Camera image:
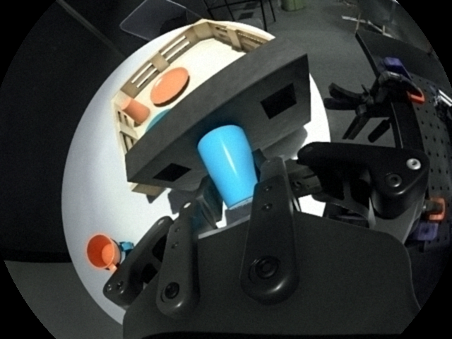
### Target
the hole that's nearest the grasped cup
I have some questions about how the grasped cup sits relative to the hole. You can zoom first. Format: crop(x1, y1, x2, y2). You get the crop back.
crop(140, 100, 270, 230)
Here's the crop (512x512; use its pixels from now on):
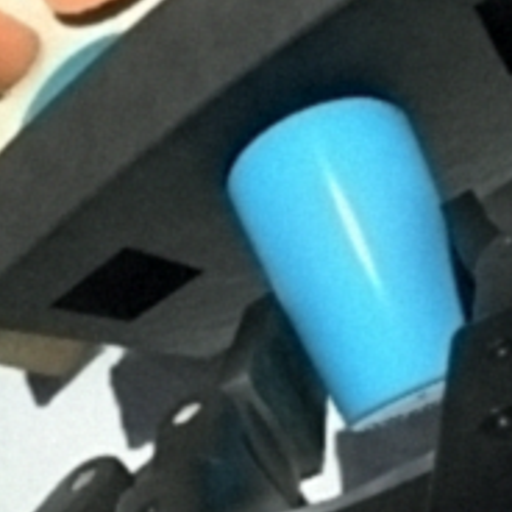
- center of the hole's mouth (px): [316, 157]
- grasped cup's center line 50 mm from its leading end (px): [416, 381]
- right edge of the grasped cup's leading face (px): [409, 123]
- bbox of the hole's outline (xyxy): [223, 90, 404, 213]
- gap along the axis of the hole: 2.9 mm
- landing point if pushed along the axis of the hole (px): [315, 151]
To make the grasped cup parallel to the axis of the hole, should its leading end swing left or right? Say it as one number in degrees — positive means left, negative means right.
0
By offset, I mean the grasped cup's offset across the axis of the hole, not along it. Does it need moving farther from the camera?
Yes.
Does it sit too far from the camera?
No.
